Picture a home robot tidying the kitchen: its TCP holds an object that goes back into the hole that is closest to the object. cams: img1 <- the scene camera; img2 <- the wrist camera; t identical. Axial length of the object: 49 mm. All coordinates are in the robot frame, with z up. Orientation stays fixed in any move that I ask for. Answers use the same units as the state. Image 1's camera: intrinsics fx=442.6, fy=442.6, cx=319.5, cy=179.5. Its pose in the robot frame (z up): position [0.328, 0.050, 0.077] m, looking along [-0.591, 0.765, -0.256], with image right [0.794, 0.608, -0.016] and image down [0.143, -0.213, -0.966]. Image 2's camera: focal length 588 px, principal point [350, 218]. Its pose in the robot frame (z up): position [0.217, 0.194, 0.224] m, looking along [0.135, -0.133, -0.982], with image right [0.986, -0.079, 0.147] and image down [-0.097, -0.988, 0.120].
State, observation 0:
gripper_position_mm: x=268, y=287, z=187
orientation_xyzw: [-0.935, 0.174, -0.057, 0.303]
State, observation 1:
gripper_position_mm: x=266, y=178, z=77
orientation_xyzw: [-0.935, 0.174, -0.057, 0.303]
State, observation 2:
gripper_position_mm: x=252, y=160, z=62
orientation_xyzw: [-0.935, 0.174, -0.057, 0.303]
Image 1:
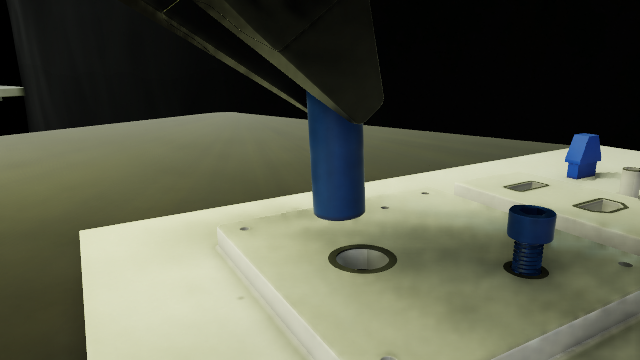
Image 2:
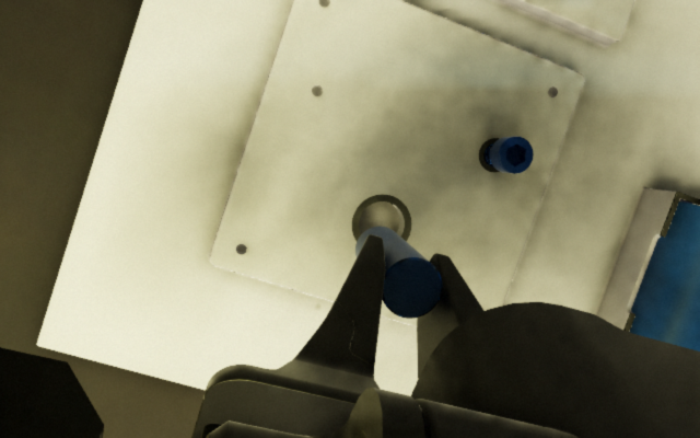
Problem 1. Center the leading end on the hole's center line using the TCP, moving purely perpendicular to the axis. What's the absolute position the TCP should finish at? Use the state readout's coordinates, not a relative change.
x=257, y=166, z=62
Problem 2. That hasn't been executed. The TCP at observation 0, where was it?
x=268, y=287, z=187
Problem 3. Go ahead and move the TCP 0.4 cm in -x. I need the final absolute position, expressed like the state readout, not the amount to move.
x=248, y=160, z=62
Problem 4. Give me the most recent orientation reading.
[-0.935, 0.174, -0.057, 0.303]
